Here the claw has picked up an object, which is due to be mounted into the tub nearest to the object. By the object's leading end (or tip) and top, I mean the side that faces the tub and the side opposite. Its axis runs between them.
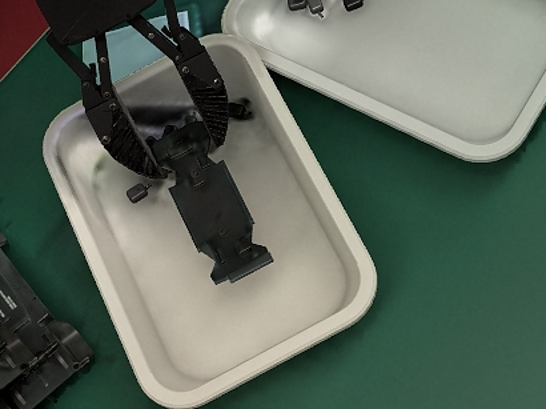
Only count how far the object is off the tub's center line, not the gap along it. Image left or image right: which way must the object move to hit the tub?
Image left
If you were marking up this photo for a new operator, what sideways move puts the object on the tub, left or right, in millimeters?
Left, 10.0 mm
